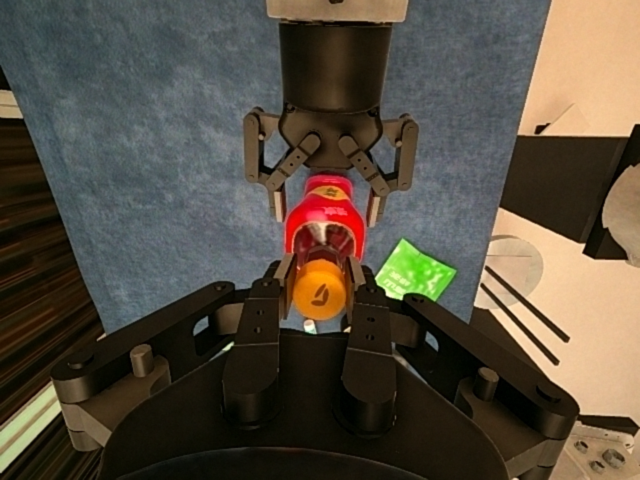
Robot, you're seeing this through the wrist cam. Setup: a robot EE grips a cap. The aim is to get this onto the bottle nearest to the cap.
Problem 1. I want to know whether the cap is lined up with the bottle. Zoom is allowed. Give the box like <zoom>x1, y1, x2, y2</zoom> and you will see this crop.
<zoom>270, 240, 370, 340</zoom>
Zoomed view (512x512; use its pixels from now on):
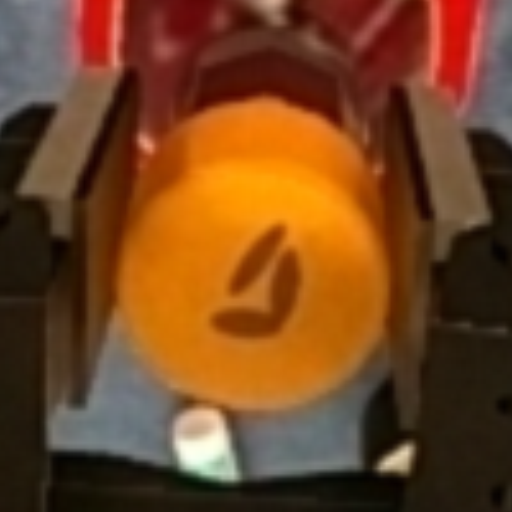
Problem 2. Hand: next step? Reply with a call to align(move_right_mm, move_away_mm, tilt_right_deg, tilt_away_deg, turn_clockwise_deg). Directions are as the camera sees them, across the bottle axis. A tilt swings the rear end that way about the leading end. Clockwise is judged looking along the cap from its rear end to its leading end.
align(0.3, -2.0, -1, 6, 0)
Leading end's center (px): (256, 220)
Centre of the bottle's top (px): (262, 187)
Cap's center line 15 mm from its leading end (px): (253, 279)
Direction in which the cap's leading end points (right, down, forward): [0.02, -0.27, 0.96]
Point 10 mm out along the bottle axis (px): (258, 231)
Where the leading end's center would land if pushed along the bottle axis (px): (258, 202)
